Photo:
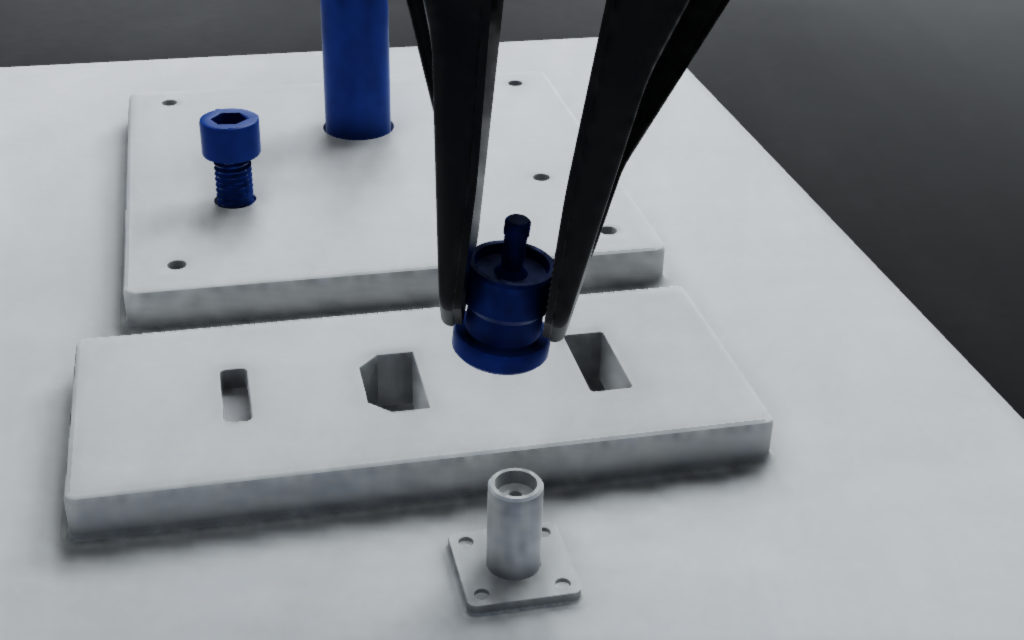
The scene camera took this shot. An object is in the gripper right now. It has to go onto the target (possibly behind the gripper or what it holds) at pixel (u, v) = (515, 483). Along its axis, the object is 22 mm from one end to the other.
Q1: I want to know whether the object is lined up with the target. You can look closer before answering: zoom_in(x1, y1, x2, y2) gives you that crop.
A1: zoom_in(270, 210, 690, 630)
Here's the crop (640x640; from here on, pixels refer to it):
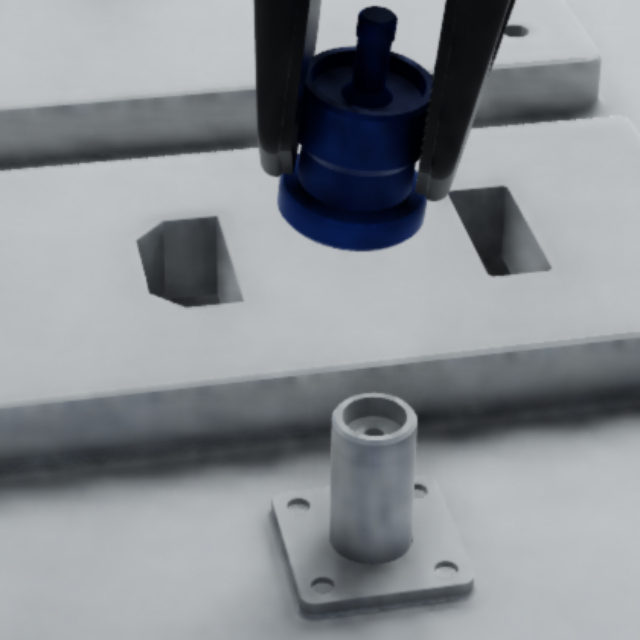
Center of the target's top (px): (374, 416)
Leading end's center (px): (350, 210)
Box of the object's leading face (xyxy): [276, 169, 423, 253]
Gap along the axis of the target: 18.3 mm
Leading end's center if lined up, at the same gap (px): (379, 256)
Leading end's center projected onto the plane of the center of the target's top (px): (346, 367)
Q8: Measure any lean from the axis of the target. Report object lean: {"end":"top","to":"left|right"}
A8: {"end":"top","to":"right"}
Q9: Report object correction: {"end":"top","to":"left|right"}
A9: {"end":"top","to":"left"}
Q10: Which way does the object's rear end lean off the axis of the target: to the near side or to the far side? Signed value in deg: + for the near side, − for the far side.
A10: 3
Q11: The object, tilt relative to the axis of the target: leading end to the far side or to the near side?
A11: Far side
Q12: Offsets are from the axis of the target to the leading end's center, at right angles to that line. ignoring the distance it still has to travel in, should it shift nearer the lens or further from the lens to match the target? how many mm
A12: nearer the lens, 8.1 mm
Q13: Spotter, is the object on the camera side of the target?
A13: No
